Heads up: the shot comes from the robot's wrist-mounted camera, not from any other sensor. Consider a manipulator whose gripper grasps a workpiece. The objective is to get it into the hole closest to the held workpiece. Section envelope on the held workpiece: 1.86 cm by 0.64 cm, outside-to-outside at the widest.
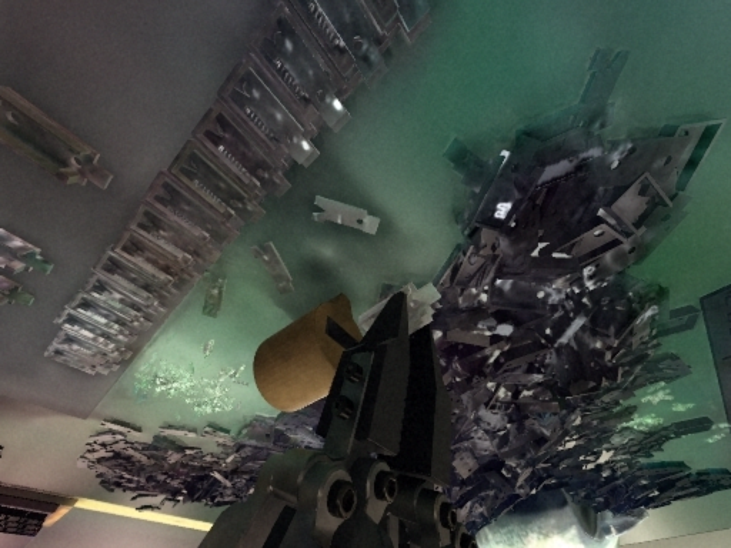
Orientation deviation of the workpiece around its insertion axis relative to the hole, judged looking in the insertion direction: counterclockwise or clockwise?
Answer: clockwise

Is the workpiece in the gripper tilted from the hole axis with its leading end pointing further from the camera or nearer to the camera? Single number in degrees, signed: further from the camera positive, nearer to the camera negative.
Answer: -3

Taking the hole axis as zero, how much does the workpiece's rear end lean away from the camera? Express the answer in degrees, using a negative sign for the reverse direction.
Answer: 3

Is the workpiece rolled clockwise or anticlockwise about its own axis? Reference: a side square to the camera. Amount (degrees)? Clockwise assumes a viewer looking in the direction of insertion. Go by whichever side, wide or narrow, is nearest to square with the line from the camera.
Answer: Anticlockwise, 29°

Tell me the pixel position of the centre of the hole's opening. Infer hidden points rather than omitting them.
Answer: (343, 338)

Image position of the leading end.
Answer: (369, 334)

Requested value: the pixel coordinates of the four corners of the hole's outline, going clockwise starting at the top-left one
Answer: (329, 318), (357, 342), (357, 358), (327, 333)

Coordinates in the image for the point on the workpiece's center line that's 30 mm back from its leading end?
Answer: (422, 301)

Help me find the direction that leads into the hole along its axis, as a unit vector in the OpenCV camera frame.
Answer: [-0.79, 0.52, 0.32]

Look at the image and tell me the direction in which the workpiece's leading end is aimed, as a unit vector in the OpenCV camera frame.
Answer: [-0.79, 0.56, 0.27]

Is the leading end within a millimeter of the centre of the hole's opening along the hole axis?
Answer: No

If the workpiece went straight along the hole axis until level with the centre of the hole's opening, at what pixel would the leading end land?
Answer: (347, 346)

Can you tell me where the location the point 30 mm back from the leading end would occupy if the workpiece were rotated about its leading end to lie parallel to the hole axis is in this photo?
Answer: (423, 304)
